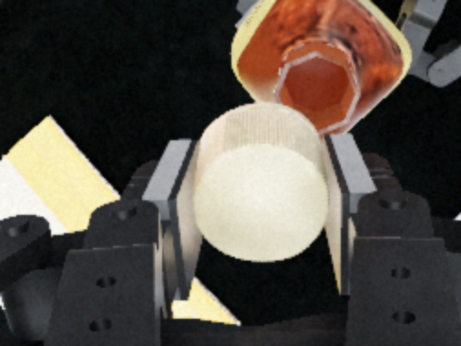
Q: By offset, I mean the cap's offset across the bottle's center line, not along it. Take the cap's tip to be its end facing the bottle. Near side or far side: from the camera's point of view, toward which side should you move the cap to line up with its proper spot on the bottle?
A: Near side

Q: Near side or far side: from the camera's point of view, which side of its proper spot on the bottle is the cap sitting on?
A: Far side

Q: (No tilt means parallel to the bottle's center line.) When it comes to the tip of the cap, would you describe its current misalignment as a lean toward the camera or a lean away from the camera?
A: Toward

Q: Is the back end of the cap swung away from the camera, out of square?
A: Yes

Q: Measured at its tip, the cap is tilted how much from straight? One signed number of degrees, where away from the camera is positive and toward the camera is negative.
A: -4°

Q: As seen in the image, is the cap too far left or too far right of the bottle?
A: Too far left

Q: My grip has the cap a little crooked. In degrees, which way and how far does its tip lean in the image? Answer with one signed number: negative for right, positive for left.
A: 6°
